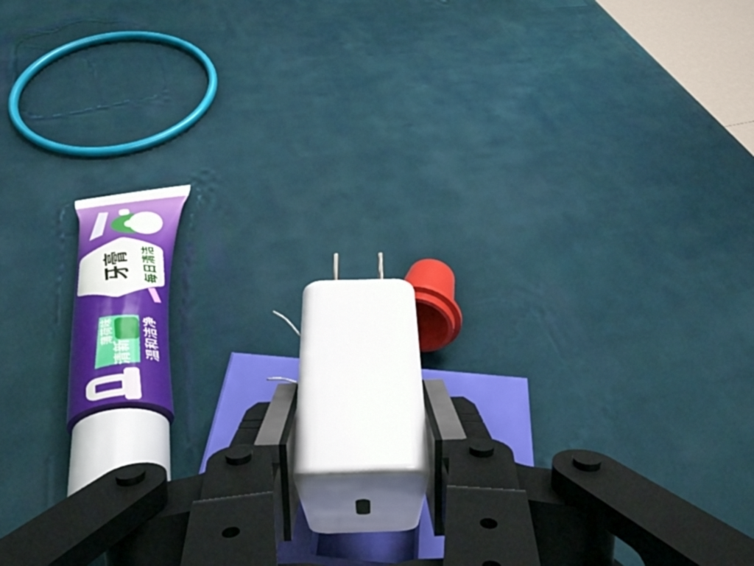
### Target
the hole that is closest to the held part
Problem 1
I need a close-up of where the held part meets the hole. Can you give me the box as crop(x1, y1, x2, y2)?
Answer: crop(200, 280, 480, 560)
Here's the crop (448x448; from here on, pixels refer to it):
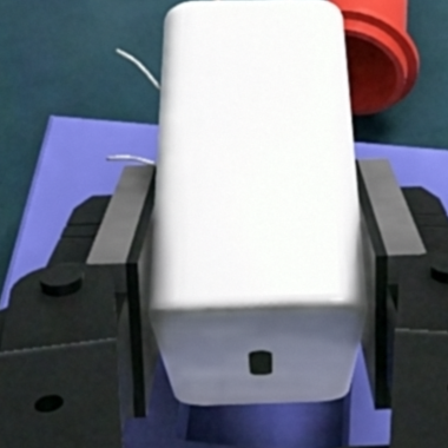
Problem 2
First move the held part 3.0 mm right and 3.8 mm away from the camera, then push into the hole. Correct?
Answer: No. That move goes the wrong way. Roll the held part 7 deg clockwise, as seen from its back end. Move the held part 3.0 mm right and 3.8 mm toward the camera. Then push it straight in.
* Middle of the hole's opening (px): (274, 303)
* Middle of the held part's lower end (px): (259, 263)
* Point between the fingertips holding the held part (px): (258, 233)
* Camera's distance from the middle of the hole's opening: 19.1 cm
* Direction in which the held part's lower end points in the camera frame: [-0.01, 0.60, 0.80]
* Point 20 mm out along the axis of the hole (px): (276, 265)
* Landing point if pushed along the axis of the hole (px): (259, 283)
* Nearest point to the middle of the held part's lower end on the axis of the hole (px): (275, 283)
